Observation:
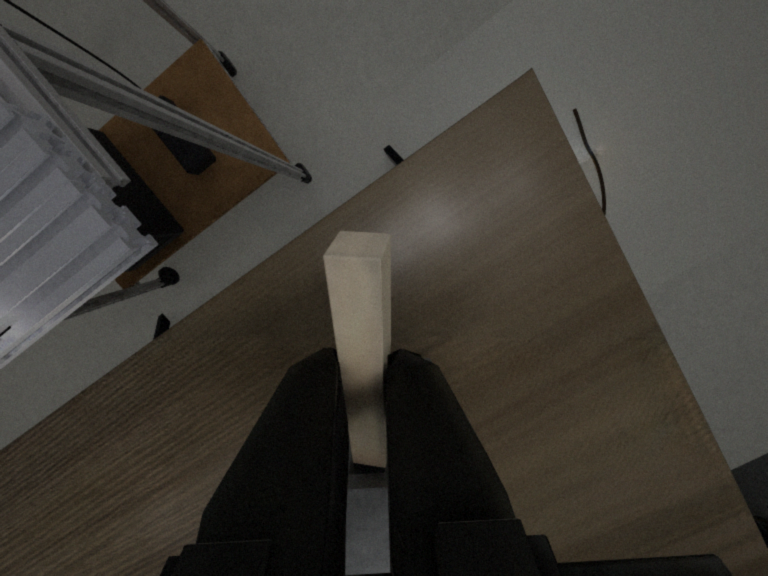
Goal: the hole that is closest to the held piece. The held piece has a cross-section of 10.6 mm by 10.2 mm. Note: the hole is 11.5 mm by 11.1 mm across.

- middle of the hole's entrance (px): [368, 458]
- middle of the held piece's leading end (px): [372, 448]
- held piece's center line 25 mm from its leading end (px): [369, 397]
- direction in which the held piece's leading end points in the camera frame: [0.02, 0.83, 0.56]
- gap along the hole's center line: 6.2 mm
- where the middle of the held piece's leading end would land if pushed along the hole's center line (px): [374, 464]

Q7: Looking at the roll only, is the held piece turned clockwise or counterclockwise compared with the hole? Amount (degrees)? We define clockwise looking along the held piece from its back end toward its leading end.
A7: 11 deg clockwise

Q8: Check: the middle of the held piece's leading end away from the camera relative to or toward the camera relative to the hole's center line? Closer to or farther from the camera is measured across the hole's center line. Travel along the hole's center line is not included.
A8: toward

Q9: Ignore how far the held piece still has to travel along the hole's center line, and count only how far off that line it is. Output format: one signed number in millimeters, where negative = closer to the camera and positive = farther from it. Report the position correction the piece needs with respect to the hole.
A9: 2.7

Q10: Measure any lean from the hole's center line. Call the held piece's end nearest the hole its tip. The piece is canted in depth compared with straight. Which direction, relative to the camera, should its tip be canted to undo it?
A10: Toward the camera

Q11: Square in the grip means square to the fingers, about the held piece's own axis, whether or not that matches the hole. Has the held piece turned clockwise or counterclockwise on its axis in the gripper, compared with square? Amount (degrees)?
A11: 12 deg clockwise

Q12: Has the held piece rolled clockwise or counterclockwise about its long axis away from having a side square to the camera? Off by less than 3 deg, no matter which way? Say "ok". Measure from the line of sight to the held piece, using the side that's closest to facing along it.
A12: clockwise
